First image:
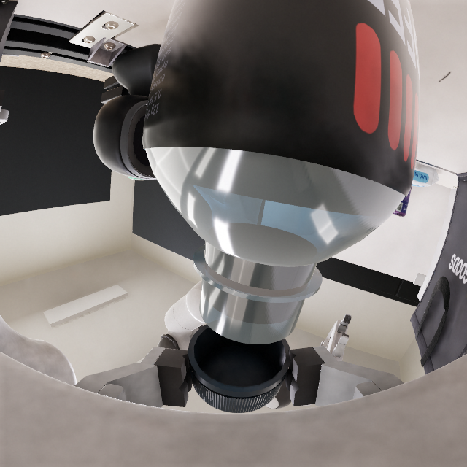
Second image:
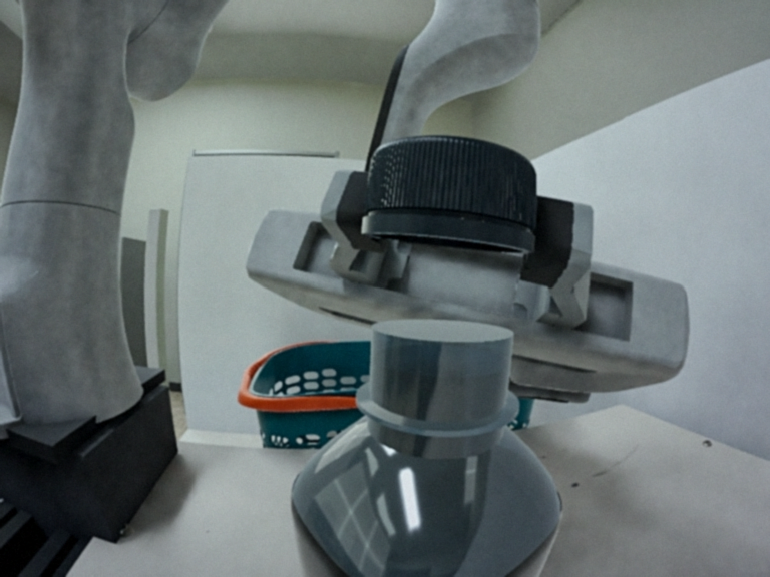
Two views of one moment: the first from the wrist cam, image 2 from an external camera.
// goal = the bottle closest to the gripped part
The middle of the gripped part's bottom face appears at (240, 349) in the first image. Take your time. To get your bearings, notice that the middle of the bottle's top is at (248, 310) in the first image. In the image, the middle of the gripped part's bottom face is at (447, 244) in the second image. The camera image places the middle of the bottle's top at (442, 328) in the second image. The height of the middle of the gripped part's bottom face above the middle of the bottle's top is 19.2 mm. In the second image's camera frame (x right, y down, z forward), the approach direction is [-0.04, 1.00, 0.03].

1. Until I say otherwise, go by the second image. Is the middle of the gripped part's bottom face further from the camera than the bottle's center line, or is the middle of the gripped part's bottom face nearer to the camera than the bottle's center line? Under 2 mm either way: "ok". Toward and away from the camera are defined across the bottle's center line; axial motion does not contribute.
ok
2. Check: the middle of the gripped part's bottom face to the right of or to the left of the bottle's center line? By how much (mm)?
right, 0.3 mm
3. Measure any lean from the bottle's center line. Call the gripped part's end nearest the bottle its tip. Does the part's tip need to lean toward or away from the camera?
It needs to lean toward the camera.
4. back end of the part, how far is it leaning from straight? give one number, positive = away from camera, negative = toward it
-4°
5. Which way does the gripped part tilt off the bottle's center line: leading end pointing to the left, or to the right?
left
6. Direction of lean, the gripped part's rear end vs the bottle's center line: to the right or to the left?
right
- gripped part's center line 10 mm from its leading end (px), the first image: (238, 364)
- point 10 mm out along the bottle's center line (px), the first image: (243, 332)
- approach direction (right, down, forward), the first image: [0.15, -0.95, -0.28]
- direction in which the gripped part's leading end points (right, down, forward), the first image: [0.06, -0.94, -0.33]
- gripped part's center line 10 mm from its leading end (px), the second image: (451, 201)
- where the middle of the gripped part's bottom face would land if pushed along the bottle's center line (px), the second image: (444, 328)
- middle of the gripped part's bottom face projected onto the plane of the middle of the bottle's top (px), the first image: (249, 309)
